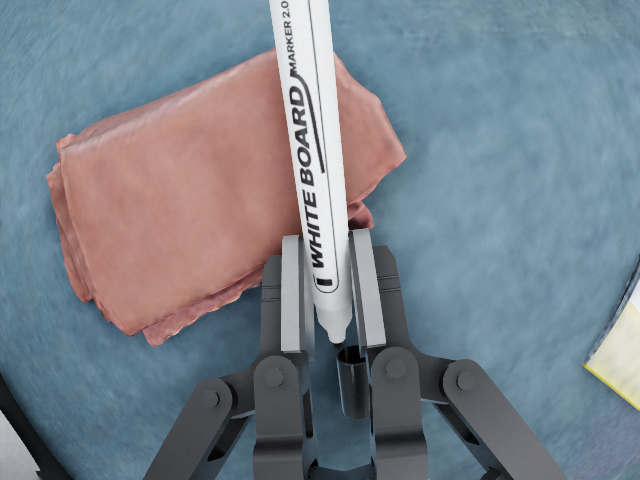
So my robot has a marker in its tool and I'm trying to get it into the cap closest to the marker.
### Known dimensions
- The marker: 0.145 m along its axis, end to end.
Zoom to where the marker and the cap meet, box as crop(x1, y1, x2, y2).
crop(270, 280, 380, 390)
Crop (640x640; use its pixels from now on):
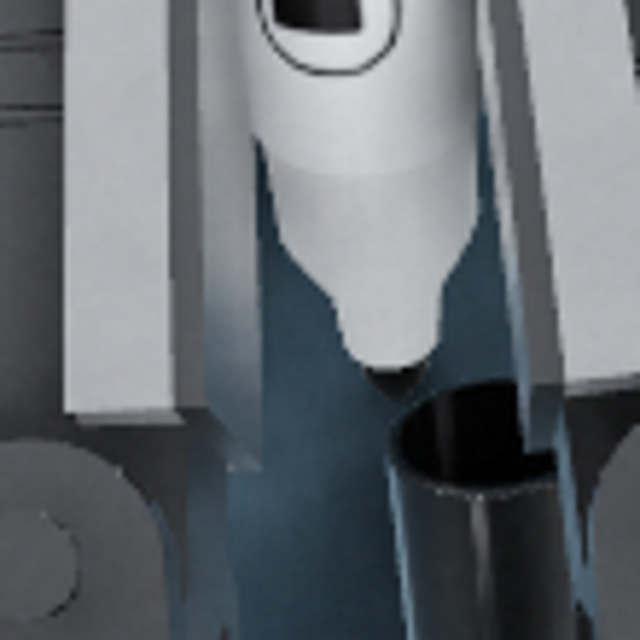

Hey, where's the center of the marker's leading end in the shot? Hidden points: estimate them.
(397,393)

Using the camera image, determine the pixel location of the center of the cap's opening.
(491,432)

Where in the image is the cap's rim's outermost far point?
(484,383)

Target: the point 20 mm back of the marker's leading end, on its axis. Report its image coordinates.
(374,179)

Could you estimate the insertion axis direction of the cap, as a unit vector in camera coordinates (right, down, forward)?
[0.12, 0.97, 0.23]

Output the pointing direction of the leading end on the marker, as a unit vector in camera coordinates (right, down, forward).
[0.11, 0.88, 0.46]

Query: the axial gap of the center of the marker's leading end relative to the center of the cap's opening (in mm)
3

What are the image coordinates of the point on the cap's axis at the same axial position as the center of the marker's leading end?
(488,396)

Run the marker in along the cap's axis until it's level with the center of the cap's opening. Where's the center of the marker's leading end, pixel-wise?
(401,429)

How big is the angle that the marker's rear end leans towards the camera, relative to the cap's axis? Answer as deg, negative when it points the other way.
+14.5

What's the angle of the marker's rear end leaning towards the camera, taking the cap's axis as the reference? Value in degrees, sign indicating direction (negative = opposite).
+14.5
